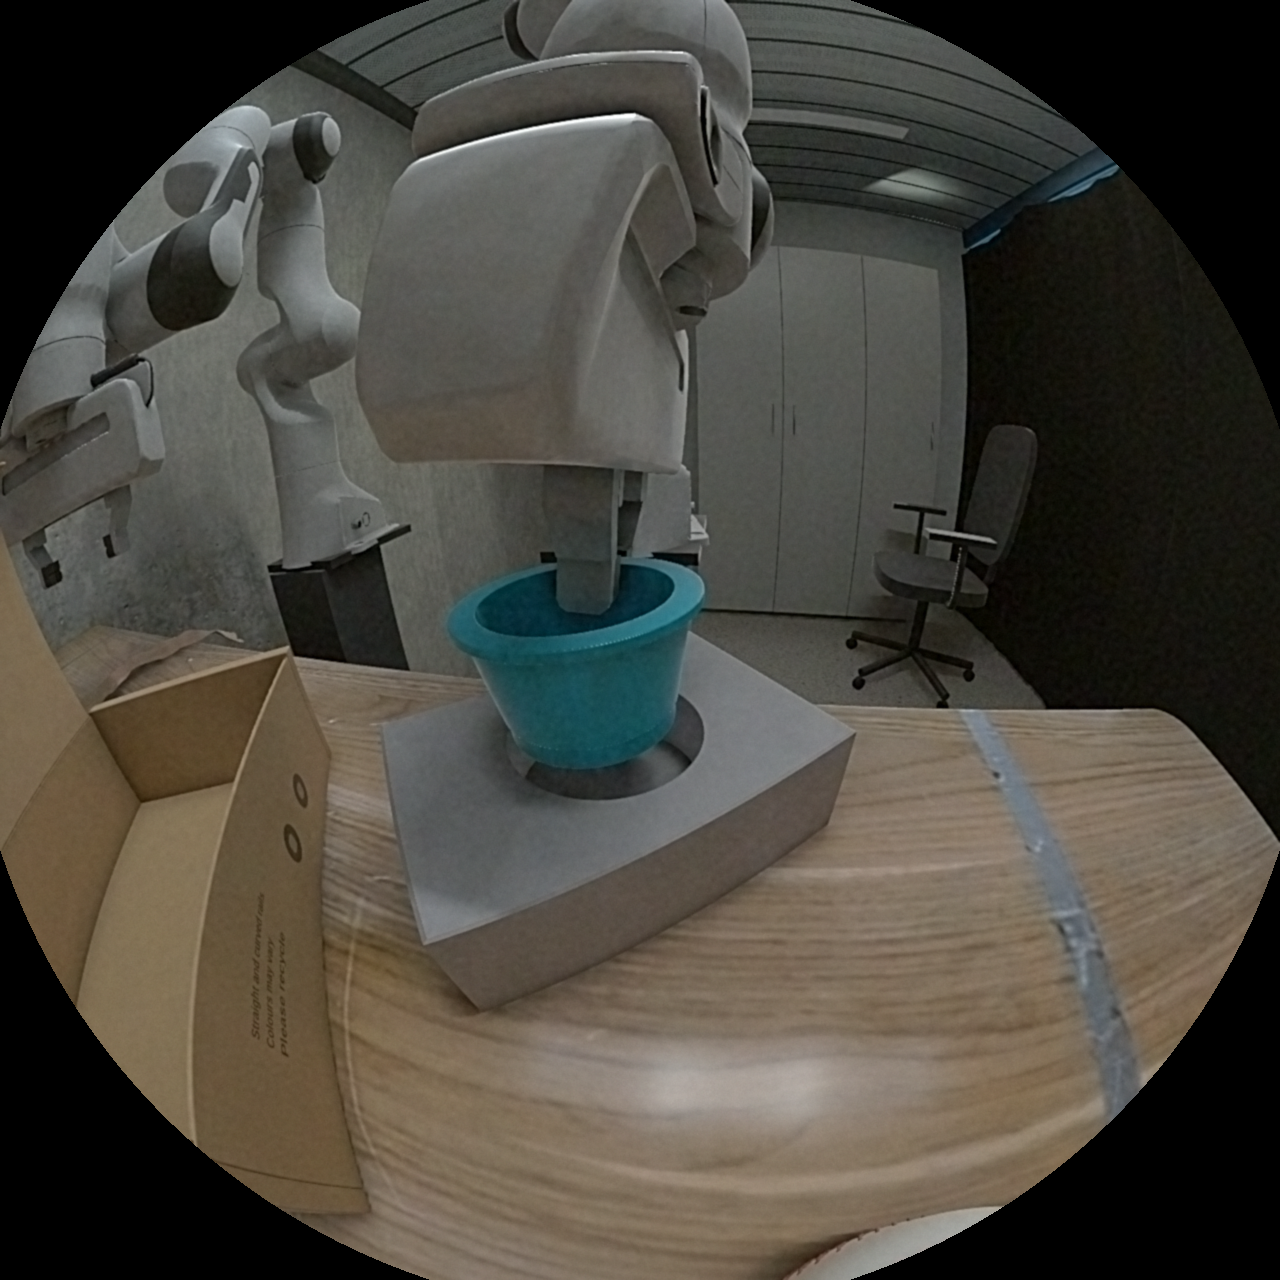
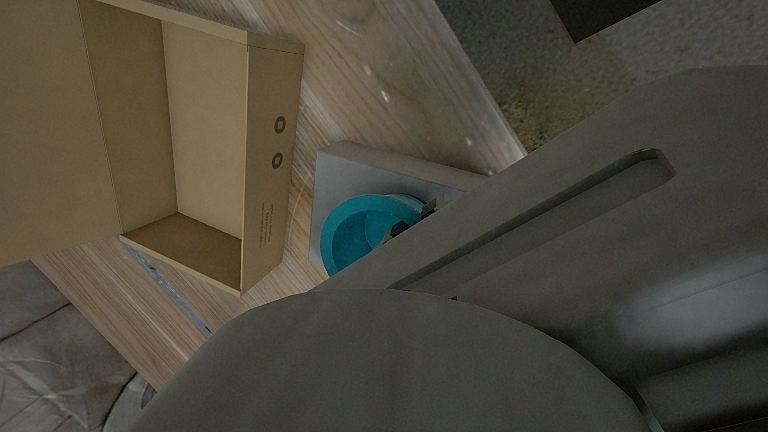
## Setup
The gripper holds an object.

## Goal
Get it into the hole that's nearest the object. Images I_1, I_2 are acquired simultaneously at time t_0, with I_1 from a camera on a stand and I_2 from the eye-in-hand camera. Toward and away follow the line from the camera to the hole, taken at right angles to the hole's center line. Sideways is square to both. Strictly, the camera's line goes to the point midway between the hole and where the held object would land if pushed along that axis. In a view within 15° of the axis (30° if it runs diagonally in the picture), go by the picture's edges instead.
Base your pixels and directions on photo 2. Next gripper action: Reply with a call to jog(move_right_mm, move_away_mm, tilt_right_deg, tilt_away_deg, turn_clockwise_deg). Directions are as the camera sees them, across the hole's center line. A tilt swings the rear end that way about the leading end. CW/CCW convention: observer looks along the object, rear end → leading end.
jog(2.7, 4.6, 3, 2, 0)
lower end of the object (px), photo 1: [592, 714]
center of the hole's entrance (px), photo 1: [604, 729]
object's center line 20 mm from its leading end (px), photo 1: [584, 661]
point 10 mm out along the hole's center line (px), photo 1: [602, 703]
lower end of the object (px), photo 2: [399, 231]
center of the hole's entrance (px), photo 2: [400, 236]
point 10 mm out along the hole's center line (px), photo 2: [396, 242]
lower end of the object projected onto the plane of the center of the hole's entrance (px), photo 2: [400, 229]
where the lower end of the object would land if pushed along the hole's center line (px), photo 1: [593, 722]

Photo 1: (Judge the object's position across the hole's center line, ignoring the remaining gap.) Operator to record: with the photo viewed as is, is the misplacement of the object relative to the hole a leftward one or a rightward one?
Leftward

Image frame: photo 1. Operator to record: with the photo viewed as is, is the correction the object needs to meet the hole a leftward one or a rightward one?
Rightward

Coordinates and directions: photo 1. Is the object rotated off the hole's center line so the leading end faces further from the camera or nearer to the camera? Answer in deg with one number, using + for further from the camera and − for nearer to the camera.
-1
